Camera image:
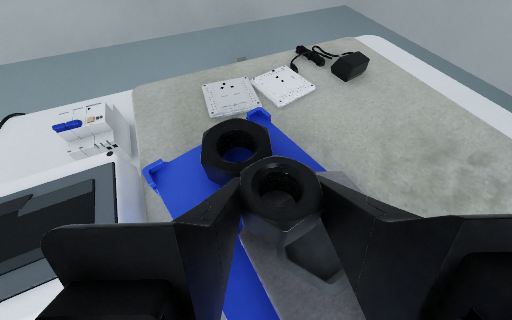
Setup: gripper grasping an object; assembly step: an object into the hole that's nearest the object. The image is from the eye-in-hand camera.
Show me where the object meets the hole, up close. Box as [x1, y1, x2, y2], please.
[120, 20, 420, 320]
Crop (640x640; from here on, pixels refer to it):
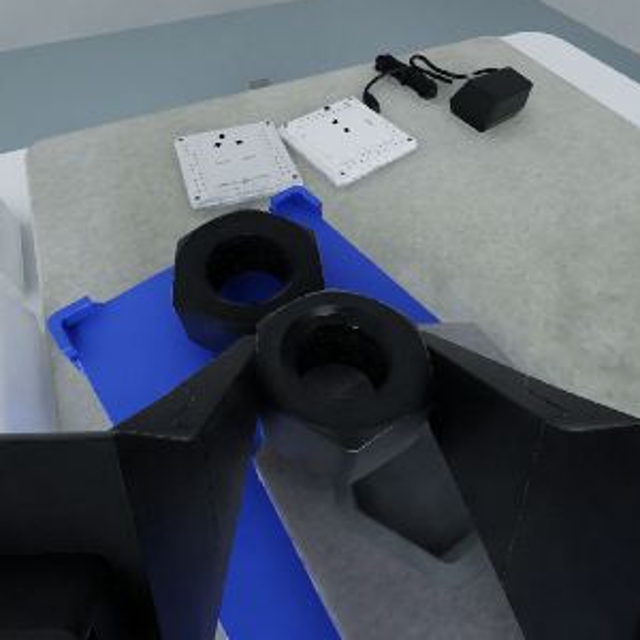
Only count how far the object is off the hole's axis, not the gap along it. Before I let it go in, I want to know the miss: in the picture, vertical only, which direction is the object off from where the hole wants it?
Up
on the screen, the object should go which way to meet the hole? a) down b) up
a
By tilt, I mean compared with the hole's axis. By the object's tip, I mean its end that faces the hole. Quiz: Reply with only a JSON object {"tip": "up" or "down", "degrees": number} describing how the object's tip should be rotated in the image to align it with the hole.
{"tip": "up", "degrees": 9}
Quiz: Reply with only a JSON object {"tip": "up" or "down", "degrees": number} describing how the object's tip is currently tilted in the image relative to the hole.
{"tip": "down", "degrees": 9}
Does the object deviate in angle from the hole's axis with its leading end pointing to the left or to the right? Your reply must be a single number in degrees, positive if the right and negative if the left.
1
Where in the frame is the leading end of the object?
[334, 403]
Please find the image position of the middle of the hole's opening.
[428, 455]
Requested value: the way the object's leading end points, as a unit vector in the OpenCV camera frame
[0.02, 0.67, 0.74]
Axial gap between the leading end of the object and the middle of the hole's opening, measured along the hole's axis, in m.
0.0036 m
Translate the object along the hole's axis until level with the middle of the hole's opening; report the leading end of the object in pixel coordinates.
[333, 407]
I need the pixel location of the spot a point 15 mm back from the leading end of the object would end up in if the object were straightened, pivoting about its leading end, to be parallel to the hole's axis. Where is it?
[340, 385]
